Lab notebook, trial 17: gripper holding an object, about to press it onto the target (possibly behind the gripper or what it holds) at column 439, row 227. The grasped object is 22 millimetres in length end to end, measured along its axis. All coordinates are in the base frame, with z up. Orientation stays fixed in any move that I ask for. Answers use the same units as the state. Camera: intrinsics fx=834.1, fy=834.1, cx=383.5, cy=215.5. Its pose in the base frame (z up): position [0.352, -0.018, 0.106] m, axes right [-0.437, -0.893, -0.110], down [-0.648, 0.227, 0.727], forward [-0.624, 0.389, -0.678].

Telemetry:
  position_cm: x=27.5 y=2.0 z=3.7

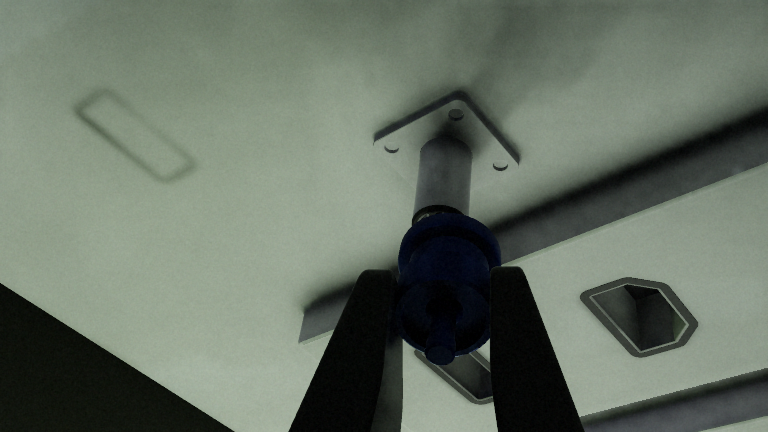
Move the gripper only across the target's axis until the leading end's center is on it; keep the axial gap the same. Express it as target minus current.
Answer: x=0.1 y=0.2 z=0.0

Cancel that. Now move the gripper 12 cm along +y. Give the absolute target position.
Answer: x=27.5 y=14.0 z=3.7
